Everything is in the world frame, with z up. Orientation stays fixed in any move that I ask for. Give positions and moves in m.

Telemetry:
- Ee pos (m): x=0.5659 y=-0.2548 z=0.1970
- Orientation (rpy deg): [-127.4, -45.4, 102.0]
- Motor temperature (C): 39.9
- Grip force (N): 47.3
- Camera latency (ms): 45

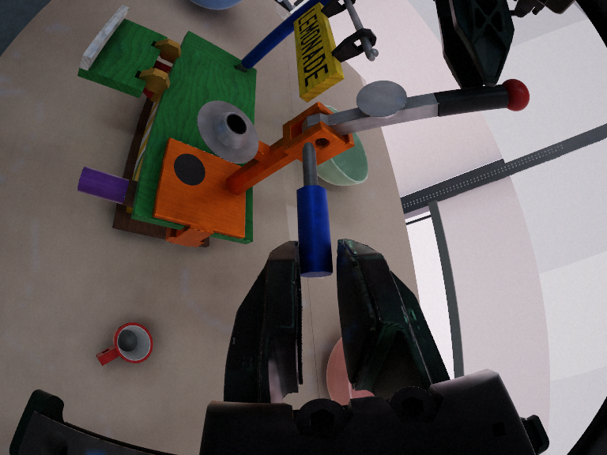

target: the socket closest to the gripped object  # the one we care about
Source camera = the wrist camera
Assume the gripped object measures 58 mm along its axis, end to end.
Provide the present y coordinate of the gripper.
-0.2548
